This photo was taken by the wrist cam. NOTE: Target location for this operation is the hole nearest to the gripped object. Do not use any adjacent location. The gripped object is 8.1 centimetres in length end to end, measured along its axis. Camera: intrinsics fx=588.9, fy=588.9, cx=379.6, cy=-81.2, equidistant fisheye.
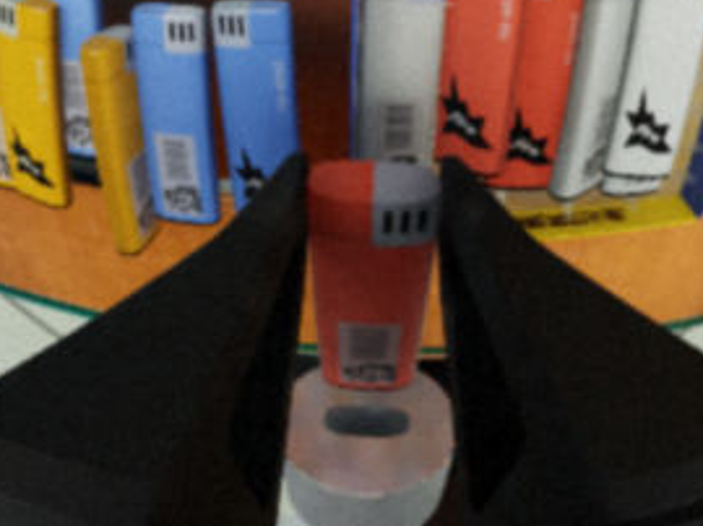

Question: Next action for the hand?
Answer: Tilt the gripped object's tail end 11° away from the camera, pivoting on its leading end. Shift the gripped object 1 mm away from the camera. Then push it straight in.
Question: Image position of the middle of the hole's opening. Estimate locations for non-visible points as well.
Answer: [366, 421]
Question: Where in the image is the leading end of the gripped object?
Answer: [368, 373]
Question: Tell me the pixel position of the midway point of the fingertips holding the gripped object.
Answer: [374, 179]
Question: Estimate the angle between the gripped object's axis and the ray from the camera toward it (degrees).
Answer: 25°
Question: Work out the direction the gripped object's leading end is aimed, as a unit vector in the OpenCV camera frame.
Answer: [-0.03, 0.94, 0.35]
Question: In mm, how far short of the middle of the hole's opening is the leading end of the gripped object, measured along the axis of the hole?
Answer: 29 mm
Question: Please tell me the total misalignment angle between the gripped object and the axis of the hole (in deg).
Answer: 11°
